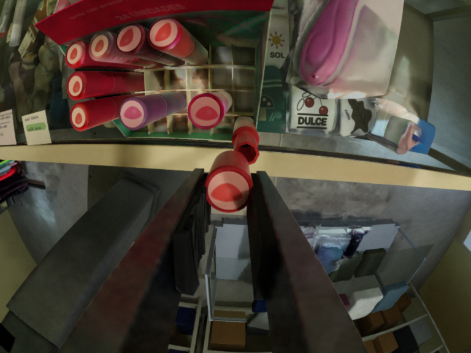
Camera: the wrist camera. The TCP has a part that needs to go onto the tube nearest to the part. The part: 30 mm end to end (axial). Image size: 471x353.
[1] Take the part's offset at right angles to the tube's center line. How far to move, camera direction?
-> 5.3 mm toward the camera.

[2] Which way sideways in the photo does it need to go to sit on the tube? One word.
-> right

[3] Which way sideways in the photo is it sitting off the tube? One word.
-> left

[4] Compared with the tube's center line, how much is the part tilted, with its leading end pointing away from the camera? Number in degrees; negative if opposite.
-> 7

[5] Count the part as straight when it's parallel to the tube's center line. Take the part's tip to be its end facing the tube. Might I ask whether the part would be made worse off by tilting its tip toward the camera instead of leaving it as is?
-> No
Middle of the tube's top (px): x=246, y=153
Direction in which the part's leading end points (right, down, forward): [0.00, -0.30, 0.96]
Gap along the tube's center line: 6.5 mm
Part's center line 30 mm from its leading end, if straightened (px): x=226, y=200
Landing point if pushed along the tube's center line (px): x=231, y=163
